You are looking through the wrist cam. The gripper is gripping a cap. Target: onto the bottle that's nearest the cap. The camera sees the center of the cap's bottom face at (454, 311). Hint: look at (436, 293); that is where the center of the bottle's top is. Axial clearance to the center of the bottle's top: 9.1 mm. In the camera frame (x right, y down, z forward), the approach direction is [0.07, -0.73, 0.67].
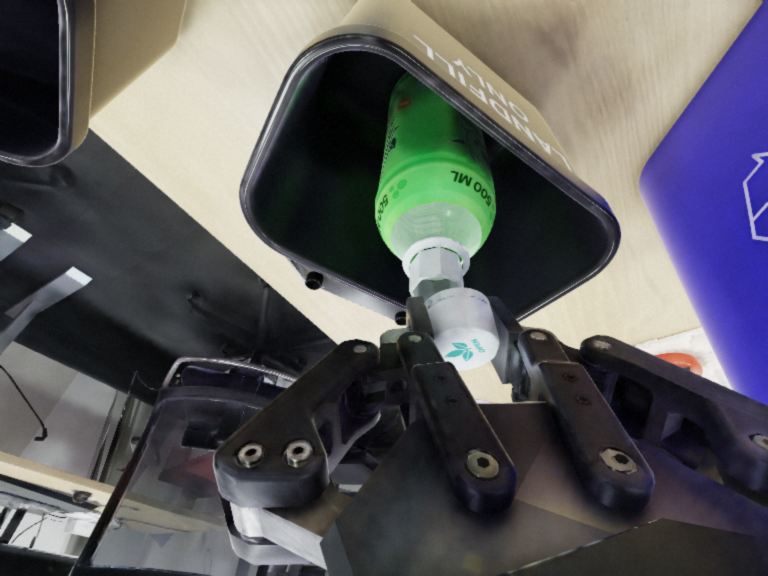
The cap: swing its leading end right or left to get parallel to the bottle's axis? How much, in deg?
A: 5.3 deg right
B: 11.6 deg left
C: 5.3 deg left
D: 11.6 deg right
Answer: A
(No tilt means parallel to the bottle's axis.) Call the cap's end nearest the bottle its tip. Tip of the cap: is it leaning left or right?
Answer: Left.
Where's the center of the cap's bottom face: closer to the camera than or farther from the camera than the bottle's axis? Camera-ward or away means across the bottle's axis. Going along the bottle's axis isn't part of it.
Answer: Farther
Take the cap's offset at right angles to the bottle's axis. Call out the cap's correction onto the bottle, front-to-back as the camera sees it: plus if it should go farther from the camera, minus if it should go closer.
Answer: -1.8 mm
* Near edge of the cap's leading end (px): (453, 287)
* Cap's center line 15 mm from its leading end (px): (460, 339)
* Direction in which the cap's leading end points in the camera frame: [-0.02, -0.71, 0.70]
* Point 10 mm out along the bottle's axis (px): (437, 310)
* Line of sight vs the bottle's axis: 48.1 deg
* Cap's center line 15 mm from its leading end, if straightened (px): (456, 340)
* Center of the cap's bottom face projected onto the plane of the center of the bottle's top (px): (453, 295)
